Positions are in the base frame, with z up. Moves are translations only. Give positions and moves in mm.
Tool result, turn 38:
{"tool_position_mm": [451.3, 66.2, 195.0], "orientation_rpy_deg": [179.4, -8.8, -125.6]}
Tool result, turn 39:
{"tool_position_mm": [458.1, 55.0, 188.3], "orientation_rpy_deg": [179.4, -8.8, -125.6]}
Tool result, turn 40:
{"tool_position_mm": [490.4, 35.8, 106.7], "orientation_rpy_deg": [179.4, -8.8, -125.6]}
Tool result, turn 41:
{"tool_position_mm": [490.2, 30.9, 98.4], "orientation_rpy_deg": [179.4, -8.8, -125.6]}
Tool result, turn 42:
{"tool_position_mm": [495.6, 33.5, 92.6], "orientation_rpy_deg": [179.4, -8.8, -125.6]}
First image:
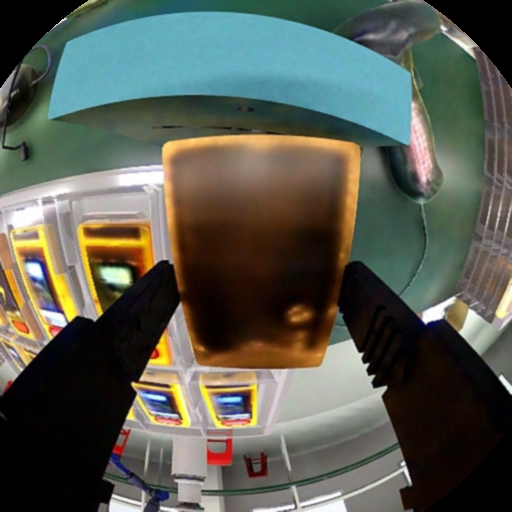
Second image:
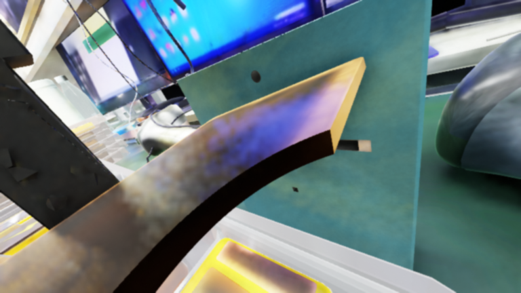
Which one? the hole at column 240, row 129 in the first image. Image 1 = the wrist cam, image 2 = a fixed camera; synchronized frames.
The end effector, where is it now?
[495.6, 33.5, 92.6]
